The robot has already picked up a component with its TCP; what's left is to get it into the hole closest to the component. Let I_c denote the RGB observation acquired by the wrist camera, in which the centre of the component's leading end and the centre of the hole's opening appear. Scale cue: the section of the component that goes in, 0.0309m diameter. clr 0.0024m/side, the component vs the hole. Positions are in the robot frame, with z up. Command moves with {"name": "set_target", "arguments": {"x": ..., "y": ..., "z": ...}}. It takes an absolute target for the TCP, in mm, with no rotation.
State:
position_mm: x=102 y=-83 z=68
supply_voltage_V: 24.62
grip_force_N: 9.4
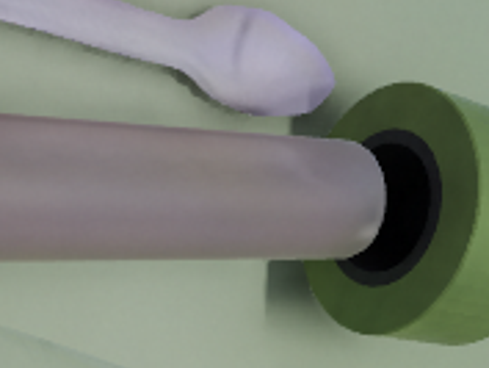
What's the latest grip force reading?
9.4 N
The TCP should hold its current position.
{"name": "set_target", "arguments": {"x": 102, "y": -83, "z": 68}}
